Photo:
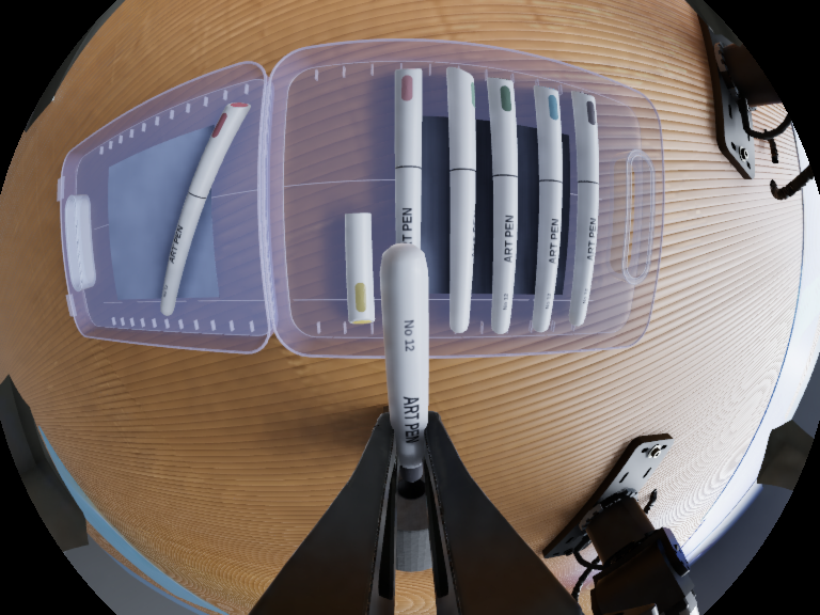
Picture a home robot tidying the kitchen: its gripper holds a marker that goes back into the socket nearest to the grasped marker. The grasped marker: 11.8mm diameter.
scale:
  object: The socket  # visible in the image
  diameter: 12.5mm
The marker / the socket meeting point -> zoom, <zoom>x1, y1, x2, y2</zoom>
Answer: <zoom>310, 400, 460, 550</zoom>
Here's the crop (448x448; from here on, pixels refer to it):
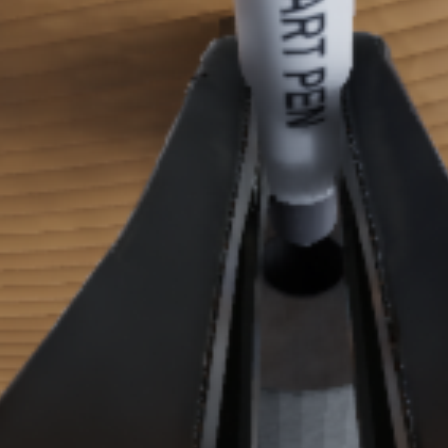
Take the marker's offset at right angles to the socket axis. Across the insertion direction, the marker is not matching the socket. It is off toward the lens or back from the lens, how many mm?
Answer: Back from the lens, 3.5 mm.
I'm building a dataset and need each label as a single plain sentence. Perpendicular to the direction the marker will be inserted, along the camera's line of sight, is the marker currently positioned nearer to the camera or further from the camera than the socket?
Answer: It is positioned further from the camera.
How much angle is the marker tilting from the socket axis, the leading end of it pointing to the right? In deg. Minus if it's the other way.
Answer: 1
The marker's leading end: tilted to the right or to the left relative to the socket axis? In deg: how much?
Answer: 1 degree right
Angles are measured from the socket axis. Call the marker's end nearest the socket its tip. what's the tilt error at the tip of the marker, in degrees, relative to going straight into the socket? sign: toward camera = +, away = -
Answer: -15°
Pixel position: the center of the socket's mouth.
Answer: (303, 262)
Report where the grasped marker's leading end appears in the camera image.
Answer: (303, 241)
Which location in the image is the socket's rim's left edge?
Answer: (258, 261)
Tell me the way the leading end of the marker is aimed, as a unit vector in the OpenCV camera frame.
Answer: [0.01, 0.85, 0.53]
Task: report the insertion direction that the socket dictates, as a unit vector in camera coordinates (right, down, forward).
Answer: [0.00, 0.96, 0.29]
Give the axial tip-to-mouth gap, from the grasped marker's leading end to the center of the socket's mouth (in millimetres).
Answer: 0.7
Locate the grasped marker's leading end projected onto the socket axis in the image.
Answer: (303, 259)
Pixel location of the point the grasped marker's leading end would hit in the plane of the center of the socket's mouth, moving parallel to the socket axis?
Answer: (303, 244)
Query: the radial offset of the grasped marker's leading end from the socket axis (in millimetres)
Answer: 3.5
